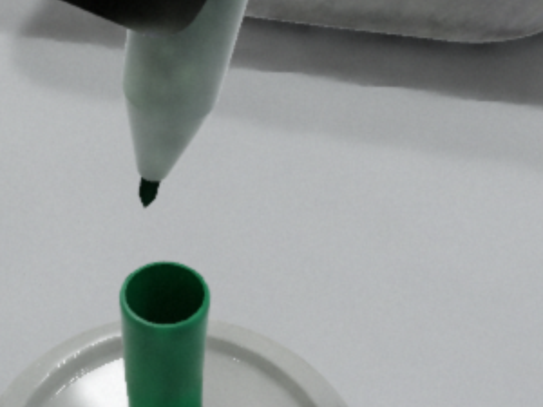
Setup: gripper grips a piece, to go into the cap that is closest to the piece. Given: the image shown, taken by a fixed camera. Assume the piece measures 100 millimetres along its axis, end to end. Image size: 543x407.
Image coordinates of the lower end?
(144, 209)
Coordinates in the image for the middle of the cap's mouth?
(164, 293)
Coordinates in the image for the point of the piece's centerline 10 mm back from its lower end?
(161, 127)
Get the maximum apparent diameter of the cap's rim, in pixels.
80
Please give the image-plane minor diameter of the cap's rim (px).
60
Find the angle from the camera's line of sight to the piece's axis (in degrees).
46
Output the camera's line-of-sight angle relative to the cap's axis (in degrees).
41
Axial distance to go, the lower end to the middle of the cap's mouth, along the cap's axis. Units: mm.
13.7 mm
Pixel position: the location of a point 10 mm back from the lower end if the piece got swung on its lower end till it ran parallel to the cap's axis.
(142, 122)
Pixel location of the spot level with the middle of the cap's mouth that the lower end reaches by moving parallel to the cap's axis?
(146, 298)
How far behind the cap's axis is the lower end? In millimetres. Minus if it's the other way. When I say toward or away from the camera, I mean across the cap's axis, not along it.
-0.8
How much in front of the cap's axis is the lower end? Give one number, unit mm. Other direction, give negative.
0.8
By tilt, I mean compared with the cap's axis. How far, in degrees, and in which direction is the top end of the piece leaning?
10° to the right
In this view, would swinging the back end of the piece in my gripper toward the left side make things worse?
No
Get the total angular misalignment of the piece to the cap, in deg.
10
